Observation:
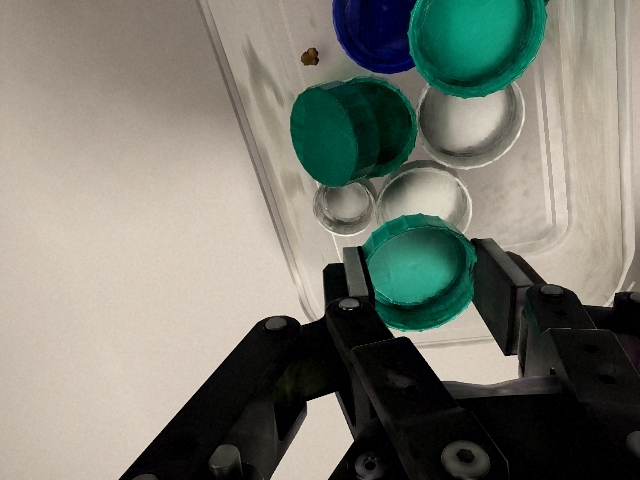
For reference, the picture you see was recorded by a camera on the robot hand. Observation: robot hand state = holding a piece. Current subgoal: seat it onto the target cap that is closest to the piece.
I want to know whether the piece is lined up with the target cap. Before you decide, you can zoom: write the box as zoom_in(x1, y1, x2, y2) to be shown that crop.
zoom_in(300, 100, 550, 350)
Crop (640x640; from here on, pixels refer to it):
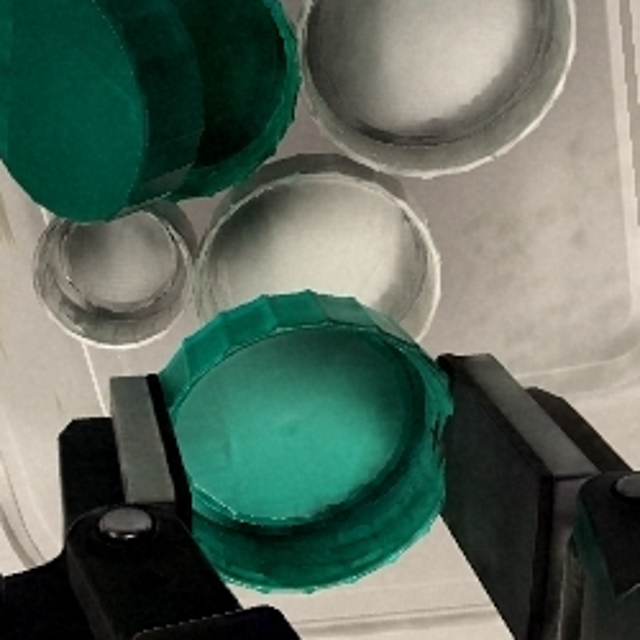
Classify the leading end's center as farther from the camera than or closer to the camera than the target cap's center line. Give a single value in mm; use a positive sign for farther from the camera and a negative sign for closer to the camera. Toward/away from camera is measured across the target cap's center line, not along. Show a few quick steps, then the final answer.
Leading end at (288, 419), target cap at (314, 288)
Gap along the axis ≈ 39.7 mm
Pushed straight on, it lands at (291, 299)
Its miss has a component of 11.2 px farther from the camera
Scale that way ≈ 5.56 px/mm
Offset = 11.2 / 5.56 = 2.0 mm
So: 2.0
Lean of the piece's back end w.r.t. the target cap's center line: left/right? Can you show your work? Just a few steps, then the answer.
Leading end at (288, 419)
10 mm back along its center line: (303, 457)
If it were straight, that would be at (287, 458)
The difference has a component of 15.9 px right
At about 7.86 px/mm, that's 15.9 / 7.86 = 2.0 mm
Its back end leans asin(2.0 / 10) = 12° that way, so its leading end points left
So: Right
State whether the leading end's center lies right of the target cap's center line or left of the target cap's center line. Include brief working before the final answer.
Leading end at (288, 419), target cap at (314, 288)
Gap along the axis ≈ 39.7 mm
Pushed straight on, it lands at (291, 299)
Its miss has a component of 23.1 px left
Scale that way ≈ 6.21 px/mm
Offset = 23.1 / 6.21 = 3.7 mm
So: Left
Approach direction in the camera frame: [0.18, -0.46, 0.87]
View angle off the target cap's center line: 24°
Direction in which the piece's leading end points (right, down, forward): [-0.02, -0.45, 0.89]
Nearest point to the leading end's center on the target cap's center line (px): (316, 407)
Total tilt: 12°
